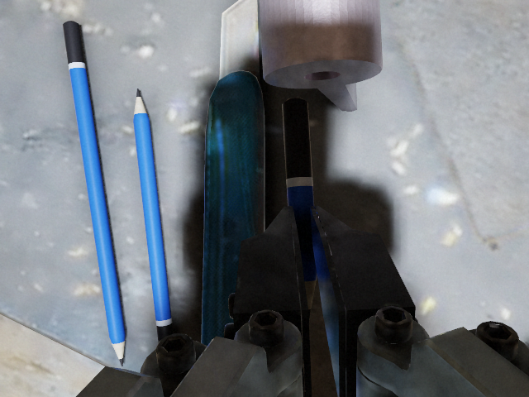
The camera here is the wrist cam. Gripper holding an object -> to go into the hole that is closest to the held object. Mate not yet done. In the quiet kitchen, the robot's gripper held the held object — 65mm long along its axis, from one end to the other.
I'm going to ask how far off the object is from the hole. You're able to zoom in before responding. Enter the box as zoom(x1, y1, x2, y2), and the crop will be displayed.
zoom(180, 60, 370, 250)
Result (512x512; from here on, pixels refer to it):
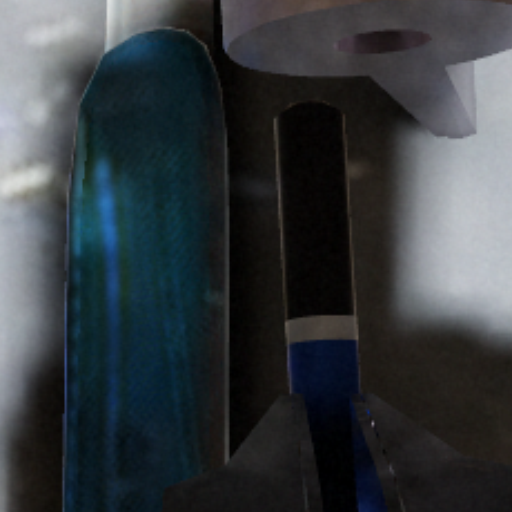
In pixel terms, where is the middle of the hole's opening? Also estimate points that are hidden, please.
(382, 42)
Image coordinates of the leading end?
(308, 103)
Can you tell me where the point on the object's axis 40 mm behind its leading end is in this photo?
(329, 475)
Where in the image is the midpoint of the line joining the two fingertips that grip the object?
(324, 411)
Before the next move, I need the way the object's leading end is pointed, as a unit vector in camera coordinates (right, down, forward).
[-0.05, -1.00, 0.08]
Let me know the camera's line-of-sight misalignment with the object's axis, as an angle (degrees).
74°
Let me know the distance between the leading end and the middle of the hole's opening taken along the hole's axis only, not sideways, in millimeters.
7.4 mm
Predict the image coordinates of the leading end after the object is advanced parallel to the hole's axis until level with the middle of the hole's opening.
(304, 34)
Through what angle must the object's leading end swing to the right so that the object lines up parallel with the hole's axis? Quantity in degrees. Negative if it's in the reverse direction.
1
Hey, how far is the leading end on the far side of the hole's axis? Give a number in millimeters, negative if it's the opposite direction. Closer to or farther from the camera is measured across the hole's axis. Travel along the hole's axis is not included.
-6.5
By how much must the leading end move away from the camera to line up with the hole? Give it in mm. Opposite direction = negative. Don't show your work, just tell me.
6.5
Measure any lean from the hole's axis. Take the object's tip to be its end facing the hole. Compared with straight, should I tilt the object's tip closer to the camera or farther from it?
Closer to the camera.
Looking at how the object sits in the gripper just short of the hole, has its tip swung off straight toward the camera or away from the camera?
Its tip has swung 6° away from the camera.
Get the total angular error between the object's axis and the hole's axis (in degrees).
6°
